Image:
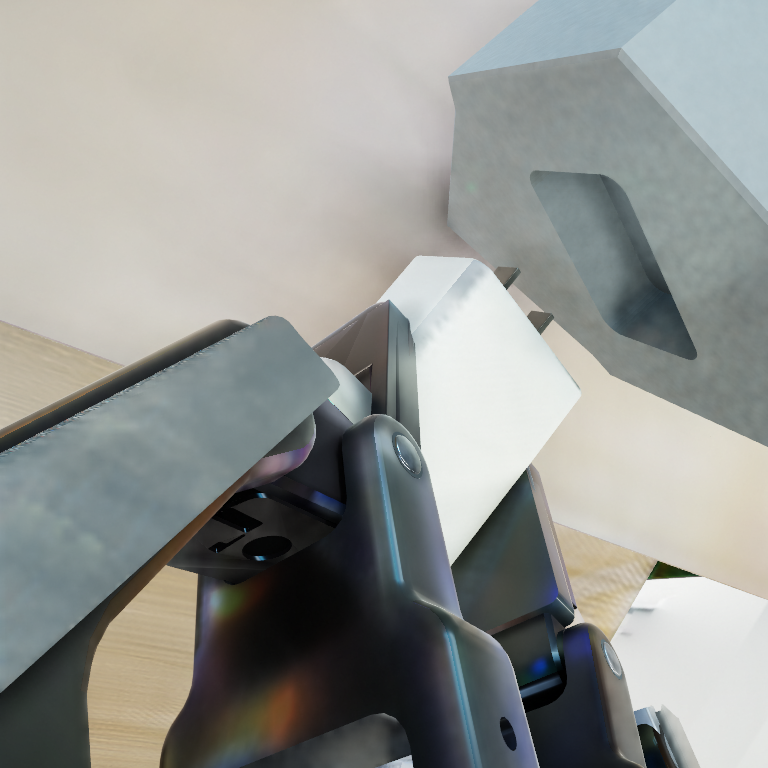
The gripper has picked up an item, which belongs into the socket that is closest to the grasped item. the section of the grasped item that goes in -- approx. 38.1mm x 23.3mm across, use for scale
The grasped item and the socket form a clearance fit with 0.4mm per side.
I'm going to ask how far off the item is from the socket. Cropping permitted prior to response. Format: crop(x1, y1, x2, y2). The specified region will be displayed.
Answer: crop(308, 150, 768, 610)
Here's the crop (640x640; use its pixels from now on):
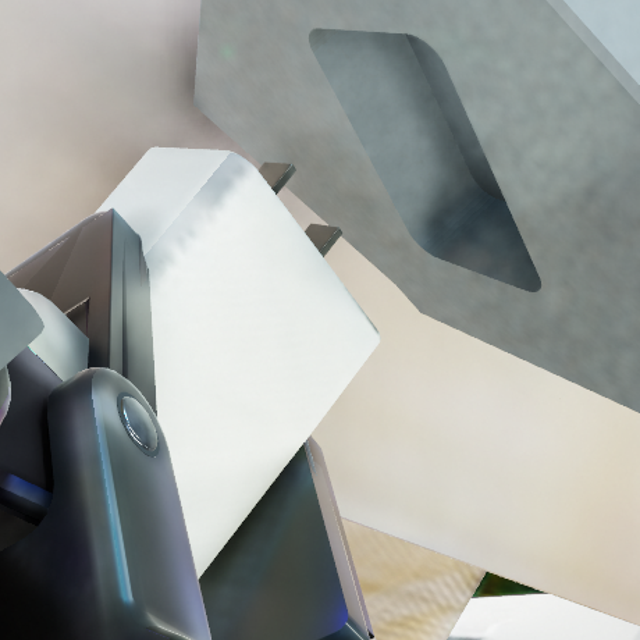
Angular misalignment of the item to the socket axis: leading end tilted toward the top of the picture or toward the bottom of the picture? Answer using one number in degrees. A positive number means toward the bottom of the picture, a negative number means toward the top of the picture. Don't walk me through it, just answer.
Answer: -9
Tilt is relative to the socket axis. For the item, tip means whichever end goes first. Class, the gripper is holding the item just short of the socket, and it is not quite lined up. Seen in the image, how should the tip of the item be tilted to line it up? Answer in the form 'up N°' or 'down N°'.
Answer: down 9°
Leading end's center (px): (304, 197)
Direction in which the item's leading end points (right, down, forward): [0.62, -0.76, 0.18]
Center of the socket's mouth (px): (424, 162)
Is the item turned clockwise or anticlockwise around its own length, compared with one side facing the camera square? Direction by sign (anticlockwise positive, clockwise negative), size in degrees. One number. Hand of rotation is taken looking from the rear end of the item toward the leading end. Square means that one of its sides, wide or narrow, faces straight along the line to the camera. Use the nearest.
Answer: -35
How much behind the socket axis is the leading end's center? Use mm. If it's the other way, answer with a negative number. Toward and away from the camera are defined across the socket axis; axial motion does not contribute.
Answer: 16
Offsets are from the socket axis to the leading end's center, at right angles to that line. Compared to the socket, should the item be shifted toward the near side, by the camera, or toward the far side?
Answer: Toward the near side, 16 mm.
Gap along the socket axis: 9 mm
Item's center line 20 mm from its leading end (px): (218, 304)
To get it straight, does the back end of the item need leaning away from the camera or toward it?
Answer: Away from the camera
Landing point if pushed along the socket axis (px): (348, 157)
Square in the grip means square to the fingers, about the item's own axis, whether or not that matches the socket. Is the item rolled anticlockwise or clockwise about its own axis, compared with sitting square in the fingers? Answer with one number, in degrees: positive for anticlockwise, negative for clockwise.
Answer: -2
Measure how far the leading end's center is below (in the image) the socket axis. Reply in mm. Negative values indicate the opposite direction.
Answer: -7
